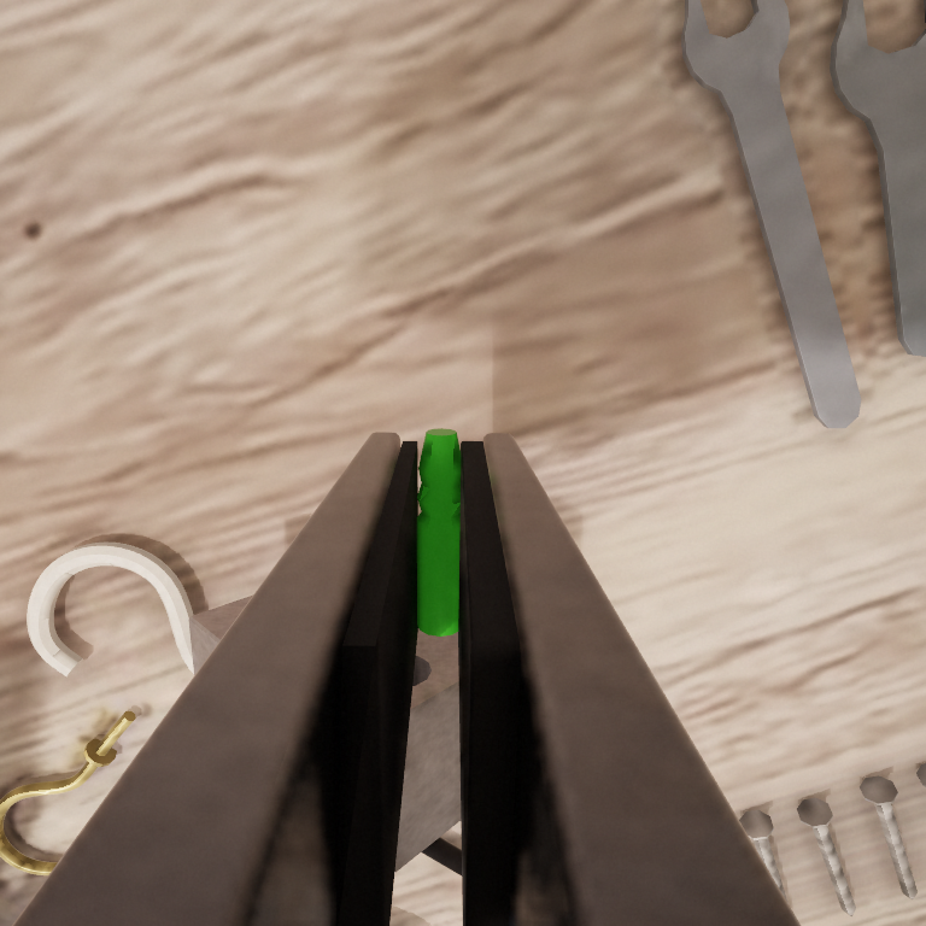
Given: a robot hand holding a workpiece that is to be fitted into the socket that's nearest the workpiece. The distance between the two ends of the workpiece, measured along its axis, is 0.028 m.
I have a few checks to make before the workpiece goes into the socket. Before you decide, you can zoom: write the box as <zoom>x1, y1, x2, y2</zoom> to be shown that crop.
<zoom>230, 370, 670, 810</zoom>
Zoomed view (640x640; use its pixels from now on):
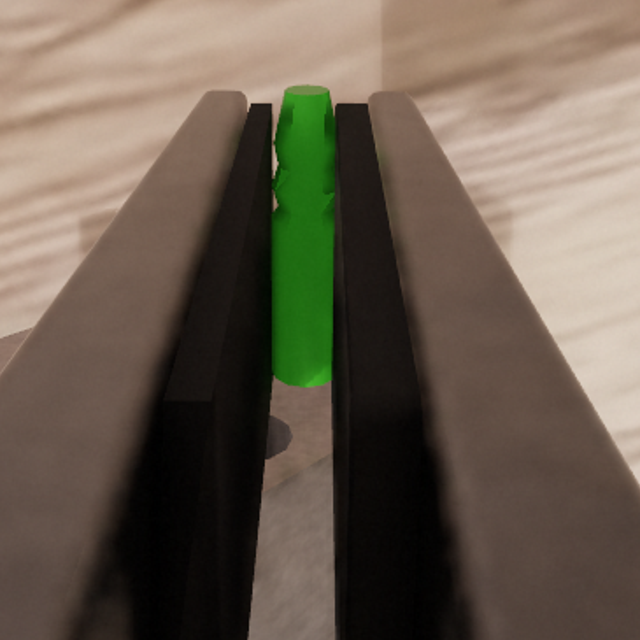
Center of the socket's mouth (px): (249, 436)
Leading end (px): (305, 369)
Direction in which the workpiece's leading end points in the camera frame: [-0.01, 0.96, 0.28]
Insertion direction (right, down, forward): [-0.02, 0.96, 0.26]
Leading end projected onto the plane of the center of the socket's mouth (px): (304, 472)
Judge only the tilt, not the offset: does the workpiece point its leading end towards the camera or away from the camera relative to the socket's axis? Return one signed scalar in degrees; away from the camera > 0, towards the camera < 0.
1.2
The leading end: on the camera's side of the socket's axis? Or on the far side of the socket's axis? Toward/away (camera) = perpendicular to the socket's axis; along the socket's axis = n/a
Camera's side
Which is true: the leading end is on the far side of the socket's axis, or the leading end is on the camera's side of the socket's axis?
Camera's side
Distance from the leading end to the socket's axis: 9 mm
